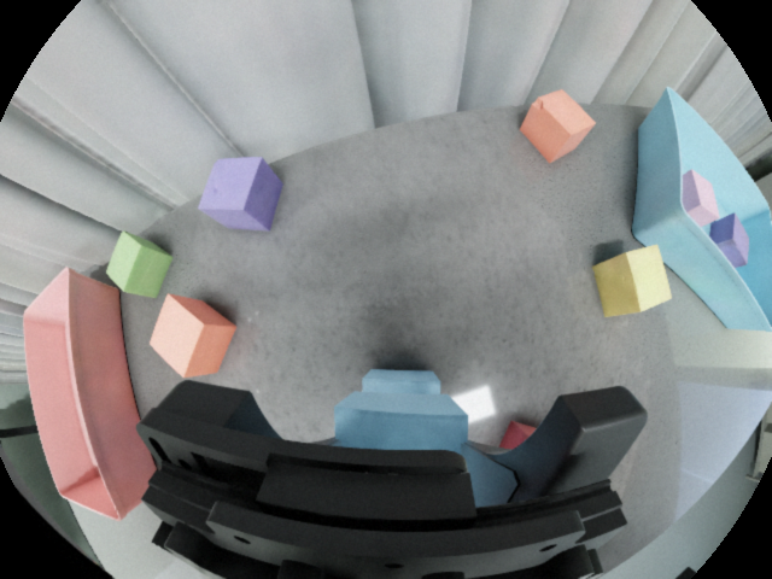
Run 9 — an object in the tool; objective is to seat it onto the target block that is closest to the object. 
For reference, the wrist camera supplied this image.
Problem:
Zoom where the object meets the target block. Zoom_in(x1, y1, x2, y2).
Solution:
zoom_in(330, 340, 510, 520)
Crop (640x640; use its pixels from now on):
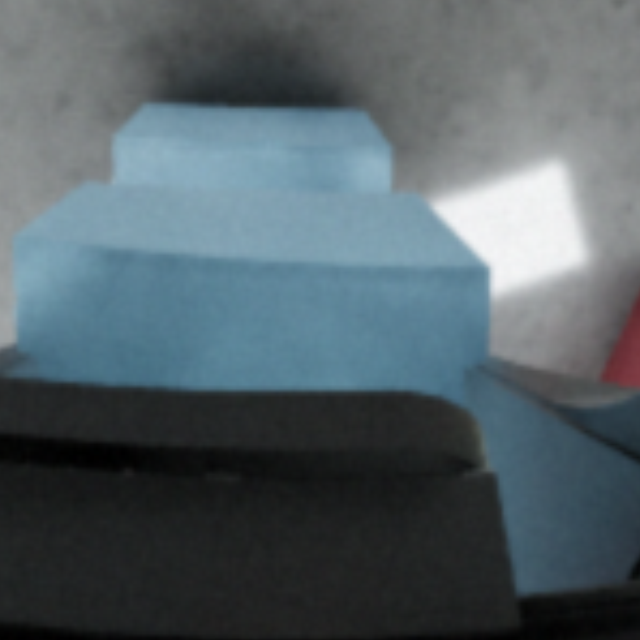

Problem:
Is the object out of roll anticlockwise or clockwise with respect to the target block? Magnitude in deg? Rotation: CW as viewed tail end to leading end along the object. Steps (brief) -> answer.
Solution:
Across its leading end, its midline runs from [80, 334] to [411, 343]
Matched to the target block, that would run from [80, 334] to [411, 343]
So it's rolled about 0°
So: 0°
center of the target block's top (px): [248, 285]
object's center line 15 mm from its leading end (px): [245, 366]
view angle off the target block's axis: 17°
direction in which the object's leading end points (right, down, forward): [0.06, 0.22, 0.97]

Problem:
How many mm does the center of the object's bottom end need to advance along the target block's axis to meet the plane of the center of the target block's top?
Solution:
Hard to tell at this size: roughly 20 to 44 mm. A closer look would help.
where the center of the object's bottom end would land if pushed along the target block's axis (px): [248, 289]
